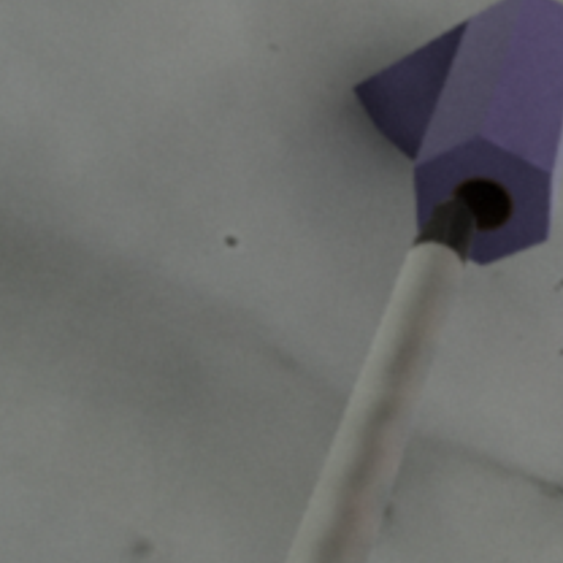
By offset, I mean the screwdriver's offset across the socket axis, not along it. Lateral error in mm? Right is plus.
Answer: -2.6 mm
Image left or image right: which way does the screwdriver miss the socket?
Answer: Image left
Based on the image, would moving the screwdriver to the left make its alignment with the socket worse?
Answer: Yes
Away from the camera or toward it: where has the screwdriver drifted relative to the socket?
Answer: Toward it
